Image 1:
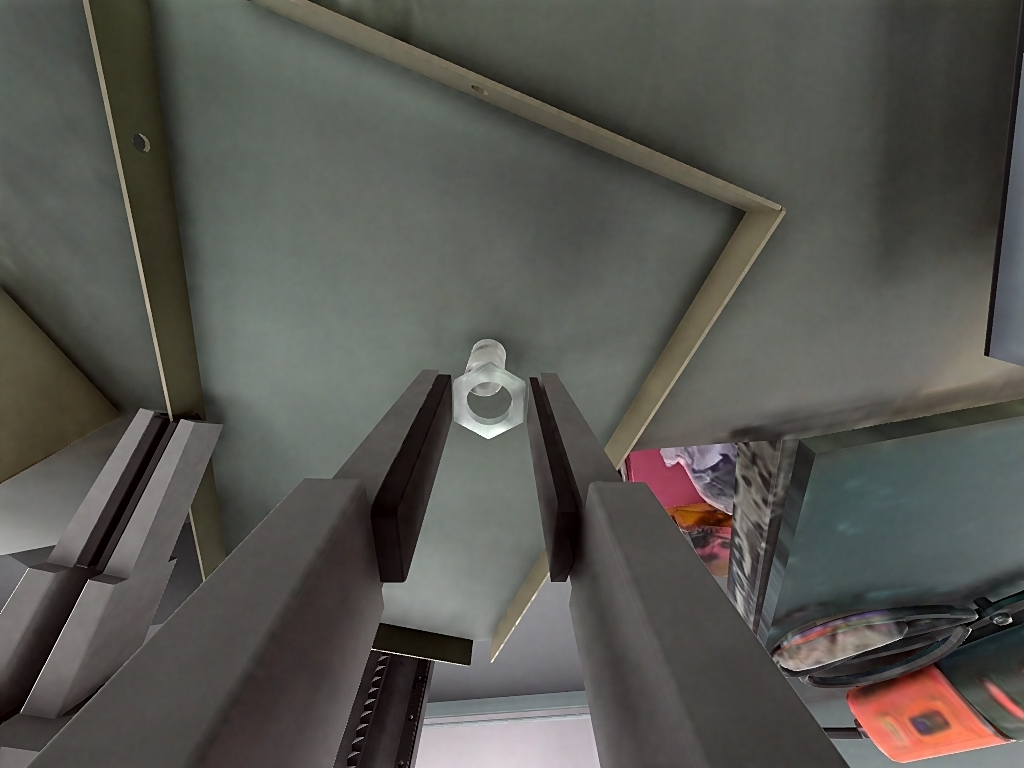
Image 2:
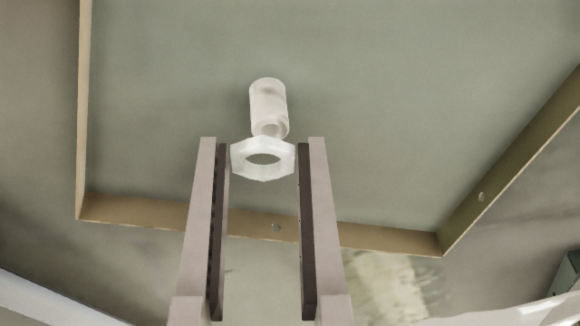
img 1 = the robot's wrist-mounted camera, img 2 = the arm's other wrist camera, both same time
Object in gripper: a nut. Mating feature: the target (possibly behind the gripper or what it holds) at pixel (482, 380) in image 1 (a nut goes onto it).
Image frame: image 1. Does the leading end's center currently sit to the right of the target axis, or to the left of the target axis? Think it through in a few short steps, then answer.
Leading end at (489, 398), target at (482, 380)
Gap along the axis ≈ 8.9 mm
Pushed straight on, it lands at (492, 381)
Its miss has a component of 9.4 px to the right
Scale that way ≈ 3.63 px/mm
Offset = 9.4 / 3.63 = 2.6 mm
=> Right
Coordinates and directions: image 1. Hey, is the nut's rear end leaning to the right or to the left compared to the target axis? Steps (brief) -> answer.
Leading end at (489, 398)
10 mm back along its center line: (488, 415)
If it were straight, that would be at (485, 421)
The difference has a component of 1.8 px to the right
At about 4.47 px/mm, that's 1.8 / 4.47 = 0.4 mm
Its rear end leans asin(0.4 / 10) = 2° that way, so its leading end points to the left
=> Right
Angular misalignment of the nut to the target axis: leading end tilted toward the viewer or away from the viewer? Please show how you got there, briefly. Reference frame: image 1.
If it were straight, the nut would be seen about 32° from end-on
It's seen about 22° from end-on
Its rear end leans 32 - 22 = 10° toward the viewer, so its leading end points away from the viewer
=> Away
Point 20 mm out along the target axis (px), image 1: (473, 423)
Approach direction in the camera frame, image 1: [0.03, -0.48, 0.88]
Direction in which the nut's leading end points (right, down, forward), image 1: [-0.05, -0.34, 0.94]
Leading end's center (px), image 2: (263, 153)
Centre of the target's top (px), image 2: (270, 131)
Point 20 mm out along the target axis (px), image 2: (275, 184)
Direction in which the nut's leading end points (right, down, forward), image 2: [-0.01, -0.84, 0.54]
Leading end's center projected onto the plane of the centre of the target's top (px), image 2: (261, 131)
